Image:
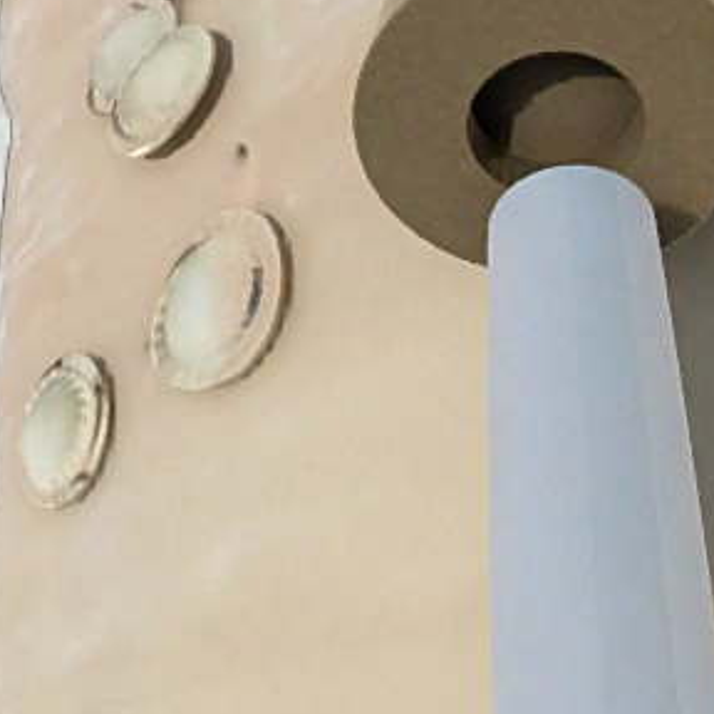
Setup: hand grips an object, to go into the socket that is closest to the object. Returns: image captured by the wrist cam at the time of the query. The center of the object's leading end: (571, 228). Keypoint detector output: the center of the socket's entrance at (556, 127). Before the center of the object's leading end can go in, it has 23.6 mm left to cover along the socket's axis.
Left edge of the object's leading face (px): (488, 234)
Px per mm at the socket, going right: 6.3
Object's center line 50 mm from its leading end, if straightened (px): (587, 489)
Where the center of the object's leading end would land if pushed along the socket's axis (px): (567, 147)
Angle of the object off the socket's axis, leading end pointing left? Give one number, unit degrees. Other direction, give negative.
+1
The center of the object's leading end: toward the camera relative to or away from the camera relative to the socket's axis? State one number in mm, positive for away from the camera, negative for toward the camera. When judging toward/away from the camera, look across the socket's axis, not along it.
+4.1
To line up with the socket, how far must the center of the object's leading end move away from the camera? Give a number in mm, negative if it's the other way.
-4.1
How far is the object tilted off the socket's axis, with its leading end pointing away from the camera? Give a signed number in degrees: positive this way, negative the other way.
-3
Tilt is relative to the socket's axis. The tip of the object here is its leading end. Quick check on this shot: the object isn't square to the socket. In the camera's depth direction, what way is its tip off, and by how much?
Toward the camera, 3°
